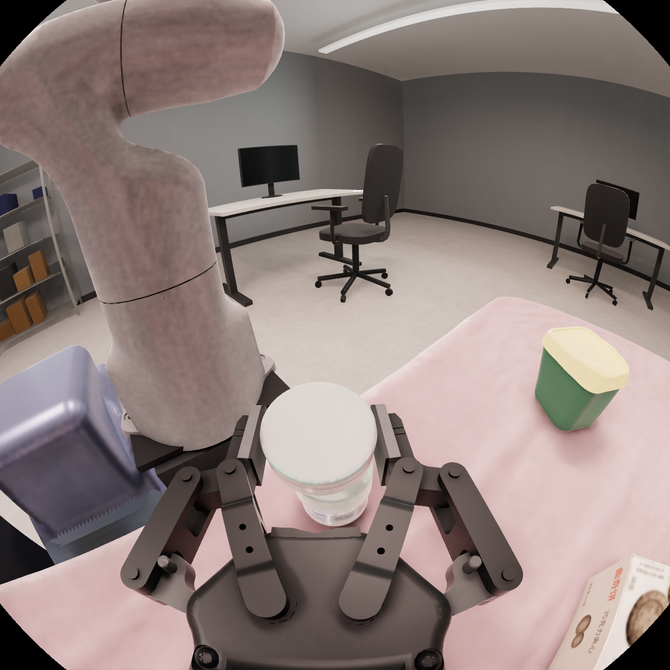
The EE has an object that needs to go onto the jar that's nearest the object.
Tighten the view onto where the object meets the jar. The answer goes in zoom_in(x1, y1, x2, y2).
zoom_in(210, 360, 430, 580)
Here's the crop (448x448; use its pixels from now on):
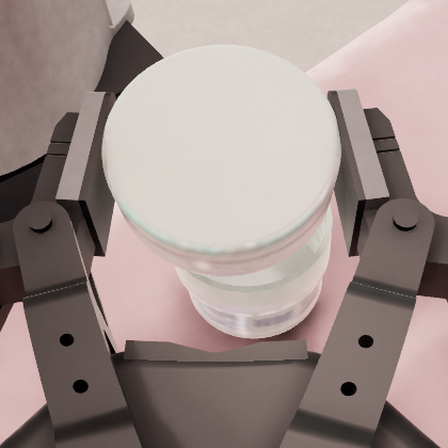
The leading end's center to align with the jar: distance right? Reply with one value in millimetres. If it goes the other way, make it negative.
5.0
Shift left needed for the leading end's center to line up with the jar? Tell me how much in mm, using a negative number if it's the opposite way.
-5.0
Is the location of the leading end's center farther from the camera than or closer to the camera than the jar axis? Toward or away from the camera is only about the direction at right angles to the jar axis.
closer
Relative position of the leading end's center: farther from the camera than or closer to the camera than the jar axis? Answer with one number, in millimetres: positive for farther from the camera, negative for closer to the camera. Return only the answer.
-6.8
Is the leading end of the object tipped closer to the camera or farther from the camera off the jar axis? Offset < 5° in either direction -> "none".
farther
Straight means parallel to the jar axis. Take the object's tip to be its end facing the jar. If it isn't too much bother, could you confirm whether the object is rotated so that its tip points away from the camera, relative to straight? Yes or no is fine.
Yes
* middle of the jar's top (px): (247, 217)
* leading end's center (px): (224, 173)
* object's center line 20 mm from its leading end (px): (220, 137)
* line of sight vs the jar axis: 33°
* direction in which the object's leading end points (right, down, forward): [0.00, 0.72, 0.69]
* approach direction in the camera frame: [0.05, 0.85, 0.53]
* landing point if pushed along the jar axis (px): (233, 238)
